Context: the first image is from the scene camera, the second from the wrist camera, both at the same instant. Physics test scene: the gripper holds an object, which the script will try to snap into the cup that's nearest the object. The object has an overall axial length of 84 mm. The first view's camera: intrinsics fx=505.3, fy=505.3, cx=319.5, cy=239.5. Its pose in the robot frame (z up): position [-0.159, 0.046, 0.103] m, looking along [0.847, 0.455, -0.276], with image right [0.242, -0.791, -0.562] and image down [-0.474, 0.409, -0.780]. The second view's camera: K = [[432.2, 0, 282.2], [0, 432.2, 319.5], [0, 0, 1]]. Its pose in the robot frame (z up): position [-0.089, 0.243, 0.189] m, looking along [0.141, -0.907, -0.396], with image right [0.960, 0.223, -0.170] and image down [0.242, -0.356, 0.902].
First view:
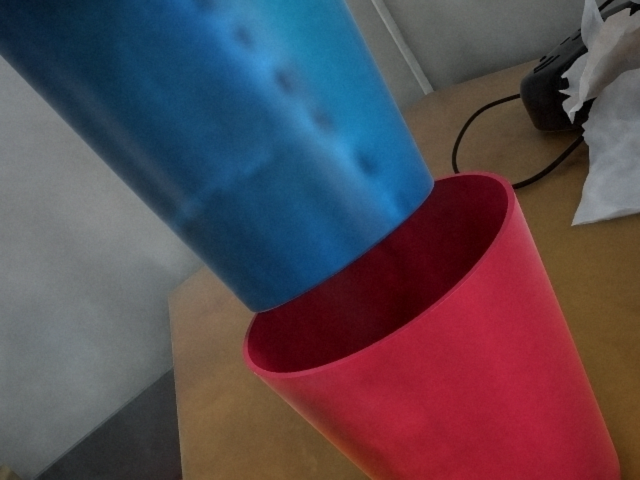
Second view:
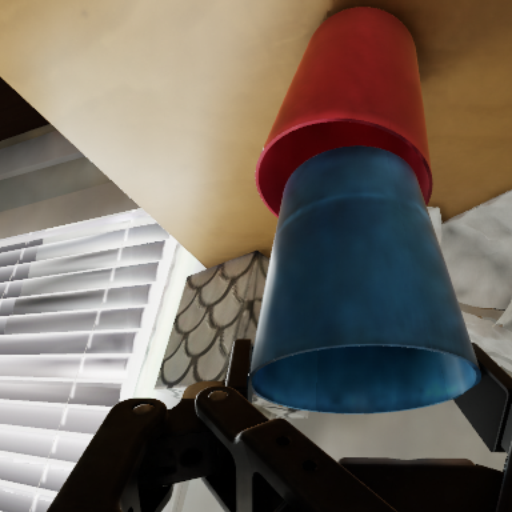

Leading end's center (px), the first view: (340, 244)
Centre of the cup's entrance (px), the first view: (366, 261)
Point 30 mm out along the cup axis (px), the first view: (297, 163)
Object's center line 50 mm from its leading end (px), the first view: (223, 80)
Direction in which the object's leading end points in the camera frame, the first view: [0.58, 0.81, 0.13]
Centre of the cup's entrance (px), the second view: (340, 191)
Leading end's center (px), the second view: (349, 197)
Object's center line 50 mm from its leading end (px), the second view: (354, 300)
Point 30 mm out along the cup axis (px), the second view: (332, 247)
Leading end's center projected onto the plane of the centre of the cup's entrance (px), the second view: (350, 186)
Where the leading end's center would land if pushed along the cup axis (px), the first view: (353, 263)
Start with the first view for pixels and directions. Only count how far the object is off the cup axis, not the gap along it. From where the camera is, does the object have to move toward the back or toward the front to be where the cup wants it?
front
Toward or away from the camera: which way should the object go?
Toward the camera
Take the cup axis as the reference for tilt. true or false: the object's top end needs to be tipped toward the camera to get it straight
true
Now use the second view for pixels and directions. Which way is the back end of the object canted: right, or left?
It's canted right.
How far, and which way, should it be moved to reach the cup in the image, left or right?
4 mm left
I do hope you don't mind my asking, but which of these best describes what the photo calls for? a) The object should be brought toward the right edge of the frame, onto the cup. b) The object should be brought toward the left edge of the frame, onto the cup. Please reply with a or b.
b
